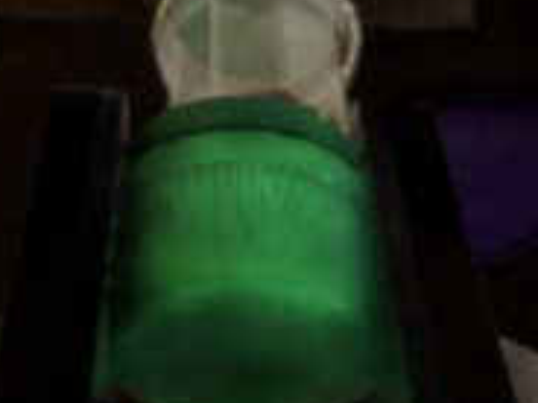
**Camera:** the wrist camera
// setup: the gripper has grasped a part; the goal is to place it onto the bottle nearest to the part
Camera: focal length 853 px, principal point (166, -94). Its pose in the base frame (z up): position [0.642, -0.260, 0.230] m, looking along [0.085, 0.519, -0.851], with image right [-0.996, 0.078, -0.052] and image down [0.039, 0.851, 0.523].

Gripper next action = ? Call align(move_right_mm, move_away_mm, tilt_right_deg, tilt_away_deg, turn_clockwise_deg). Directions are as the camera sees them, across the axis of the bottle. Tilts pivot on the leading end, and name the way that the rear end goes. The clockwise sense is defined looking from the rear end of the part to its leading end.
align(2.5, 1.8, 0, -5, 0)
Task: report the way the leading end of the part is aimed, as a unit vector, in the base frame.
[0.00, -0.10, -1.00]
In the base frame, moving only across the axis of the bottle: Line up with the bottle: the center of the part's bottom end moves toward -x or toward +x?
-x
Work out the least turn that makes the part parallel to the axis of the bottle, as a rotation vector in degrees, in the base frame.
[5, 0, 0]
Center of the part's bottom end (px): (238, 175)
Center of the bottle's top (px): (261, 149)
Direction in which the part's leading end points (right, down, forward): [0.04, -0.60, 0.80]
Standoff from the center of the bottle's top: 5 mm
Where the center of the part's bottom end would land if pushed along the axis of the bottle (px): (237, 138)
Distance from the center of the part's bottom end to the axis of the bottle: 3 mm
